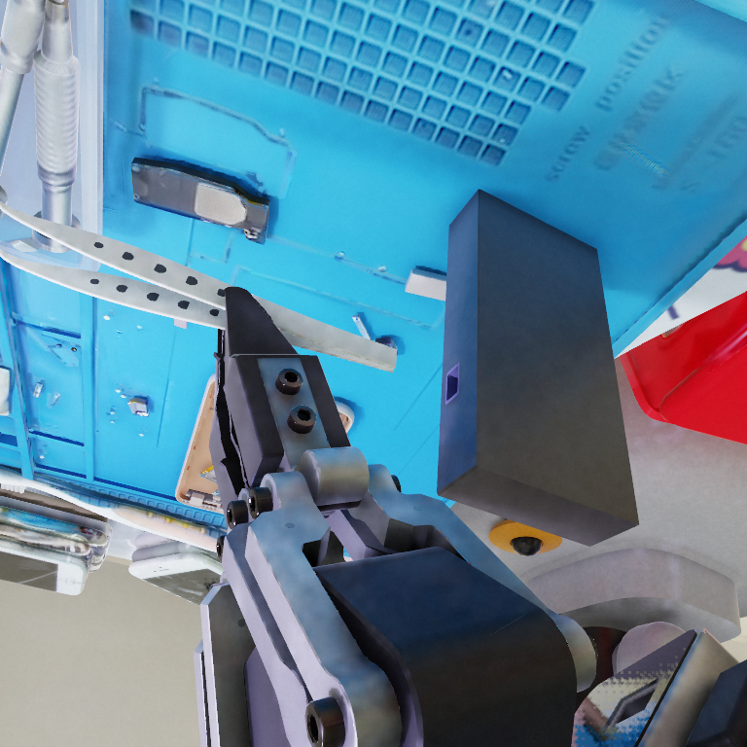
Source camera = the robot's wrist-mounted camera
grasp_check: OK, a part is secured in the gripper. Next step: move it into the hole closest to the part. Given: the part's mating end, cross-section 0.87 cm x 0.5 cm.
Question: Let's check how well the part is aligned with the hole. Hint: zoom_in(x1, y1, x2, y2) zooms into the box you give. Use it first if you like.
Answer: zoom_in(230, 230, 470, 470)
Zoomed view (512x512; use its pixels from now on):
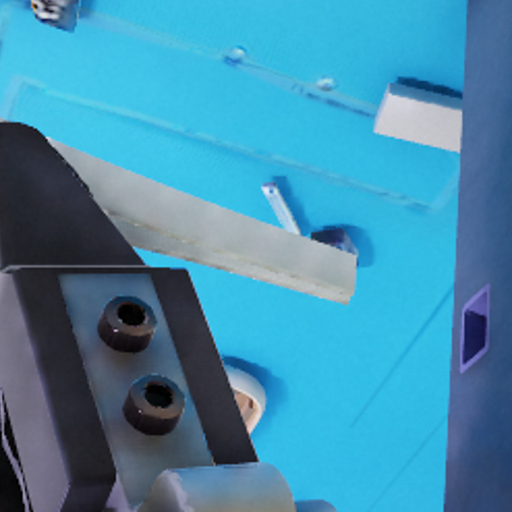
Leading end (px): (351, 280)
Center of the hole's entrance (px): (474, 327)
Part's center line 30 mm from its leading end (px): (130, 208)
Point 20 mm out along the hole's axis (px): (343, 275)
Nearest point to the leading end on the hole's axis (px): (351, 278)
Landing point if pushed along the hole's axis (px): (475, 329)
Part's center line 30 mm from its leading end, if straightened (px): (138, 194)

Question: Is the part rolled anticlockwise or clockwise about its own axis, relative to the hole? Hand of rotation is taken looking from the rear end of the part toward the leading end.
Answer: Anticlockwise

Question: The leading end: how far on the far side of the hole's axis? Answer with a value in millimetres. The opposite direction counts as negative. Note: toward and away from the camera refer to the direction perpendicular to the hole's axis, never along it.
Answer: 0

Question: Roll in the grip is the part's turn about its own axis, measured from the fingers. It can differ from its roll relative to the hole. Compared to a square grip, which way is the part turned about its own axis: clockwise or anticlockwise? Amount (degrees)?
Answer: Anticlockwise, 1°

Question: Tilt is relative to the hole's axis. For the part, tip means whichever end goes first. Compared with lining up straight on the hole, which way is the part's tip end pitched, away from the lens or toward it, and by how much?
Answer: Toward the lens, 7°

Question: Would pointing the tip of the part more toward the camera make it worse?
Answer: Yes

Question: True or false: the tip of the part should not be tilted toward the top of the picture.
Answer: True

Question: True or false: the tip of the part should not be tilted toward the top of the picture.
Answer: True
